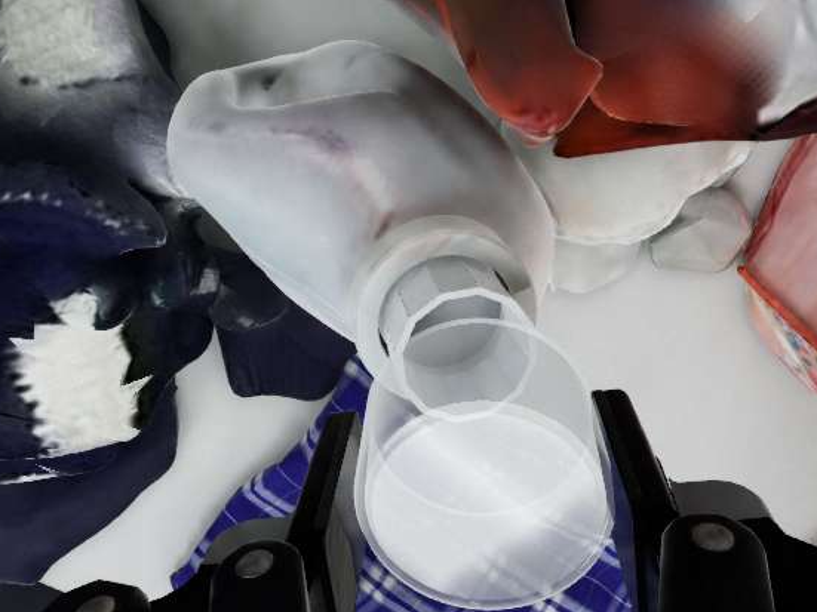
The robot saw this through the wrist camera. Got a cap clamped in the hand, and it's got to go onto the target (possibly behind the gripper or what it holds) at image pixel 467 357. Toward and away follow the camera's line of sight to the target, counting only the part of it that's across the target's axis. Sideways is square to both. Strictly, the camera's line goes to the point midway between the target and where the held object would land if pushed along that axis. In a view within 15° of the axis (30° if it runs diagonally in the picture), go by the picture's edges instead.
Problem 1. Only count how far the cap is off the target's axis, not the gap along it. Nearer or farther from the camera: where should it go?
farther
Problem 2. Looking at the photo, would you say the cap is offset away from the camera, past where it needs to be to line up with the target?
No
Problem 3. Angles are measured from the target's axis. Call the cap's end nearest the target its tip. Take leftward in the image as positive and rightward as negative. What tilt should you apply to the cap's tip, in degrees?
13°
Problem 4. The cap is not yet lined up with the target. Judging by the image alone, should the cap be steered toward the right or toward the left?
Toward the right
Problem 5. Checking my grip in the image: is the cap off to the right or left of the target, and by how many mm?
Left, 4.6 mm
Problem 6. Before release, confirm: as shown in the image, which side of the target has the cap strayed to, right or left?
Left
